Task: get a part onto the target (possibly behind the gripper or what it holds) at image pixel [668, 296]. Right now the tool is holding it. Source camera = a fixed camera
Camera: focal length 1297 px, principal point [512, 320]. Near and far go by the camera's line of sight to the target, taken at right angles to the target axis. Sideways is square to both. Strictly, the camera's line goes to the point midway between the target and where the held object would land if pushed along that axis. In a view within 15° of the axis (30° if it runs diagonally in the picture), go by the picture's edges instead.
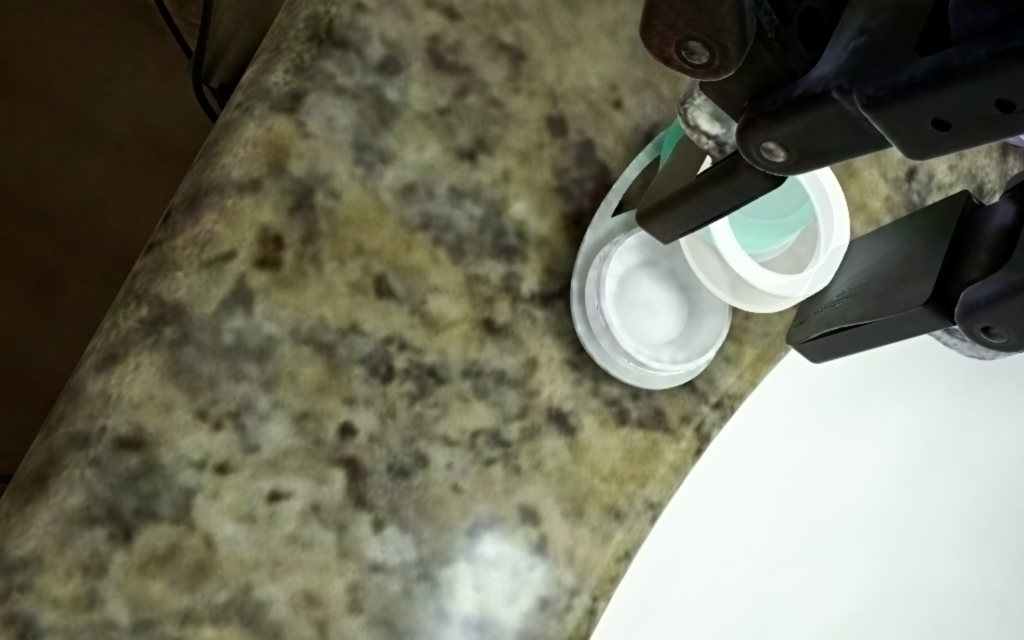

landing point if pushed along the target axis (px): [729, 236]
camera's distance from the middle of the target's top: 23.2 cm
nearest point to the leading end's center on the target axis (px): [689, 287]
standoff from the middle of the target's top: 7 mm
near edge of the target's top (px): [607, 323]
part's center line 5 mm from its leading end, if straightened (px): [768, 218]
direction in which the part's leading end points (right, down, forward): [-0.40, 0.20, 0.90]
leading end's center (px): [752, 226]

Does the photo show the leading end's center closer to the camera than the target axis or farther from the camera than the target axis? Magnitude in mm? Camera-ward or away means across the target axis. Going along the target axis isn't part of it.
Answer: farther, 17 mm

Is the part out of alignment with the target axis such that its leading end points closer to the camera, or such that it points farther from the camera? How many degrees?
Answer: closer, 1°
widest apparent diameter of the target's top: 151 px
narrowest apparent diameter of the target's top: 128 px
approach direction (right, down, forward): [-0.39, 0.19, 0.90]
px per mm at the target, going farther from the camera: 4.8
